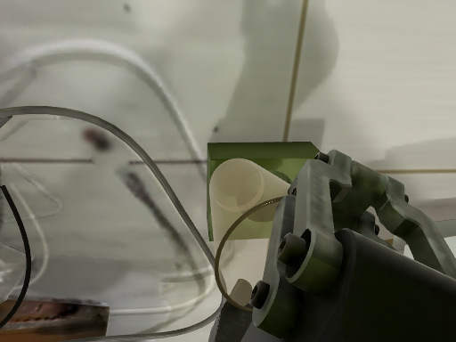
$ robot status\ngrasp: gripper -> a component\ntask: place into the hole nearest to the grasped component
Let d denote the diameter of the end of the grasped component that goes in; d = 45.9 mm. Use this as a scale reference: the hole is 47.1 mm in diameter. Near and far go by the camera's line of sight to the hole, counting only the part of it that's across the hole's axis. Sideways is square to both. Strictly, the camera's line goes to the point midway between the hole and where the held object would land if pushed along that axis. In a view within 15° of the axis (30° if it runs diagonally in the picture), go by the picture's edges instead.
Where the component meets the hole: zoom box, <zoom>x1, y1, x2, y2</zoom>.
<zoom>100, 120, 320, 340</zoom>
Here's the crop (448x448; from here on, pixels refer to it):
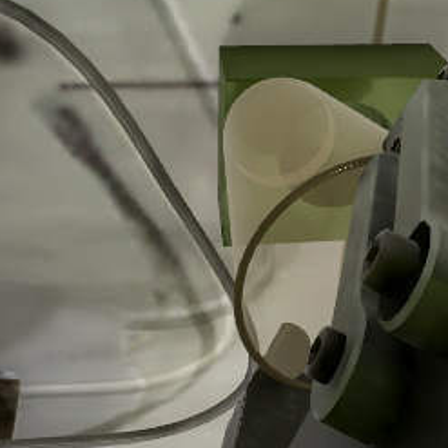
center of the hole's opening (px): (339, 156)
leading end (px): (277, 128)
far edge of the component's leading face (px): (295, 172)
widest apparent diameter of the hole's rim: 122 px
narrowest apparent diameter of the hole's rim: 102 px
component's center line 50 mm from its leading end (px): (318, 194)
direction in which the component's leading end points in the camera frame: [-0.22, -0.35, 0.91]
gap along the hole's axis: 5.3 mm
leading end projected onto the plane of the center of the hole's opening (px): (275, 121)
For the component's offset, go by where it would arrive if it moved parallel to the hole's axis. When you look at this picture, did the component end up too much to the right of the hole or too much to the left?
left
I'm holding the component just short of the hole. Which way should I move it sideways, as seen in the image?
Right.
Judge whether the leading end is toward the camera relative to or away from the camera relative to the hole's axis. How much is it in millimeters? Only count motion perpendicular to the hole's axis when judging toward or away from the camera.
toward, 24.5 mm
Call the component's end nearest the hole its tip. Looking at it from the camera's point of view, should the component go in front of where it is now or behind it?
behind
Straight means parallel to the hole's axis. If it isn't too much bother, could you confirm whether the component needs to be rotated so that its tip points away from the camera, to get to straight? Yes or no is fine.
No
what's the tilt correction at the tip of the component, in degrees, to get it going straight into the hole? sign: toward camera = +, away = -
+3°
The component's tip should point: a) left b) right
b
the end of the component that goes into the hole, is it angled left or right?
left
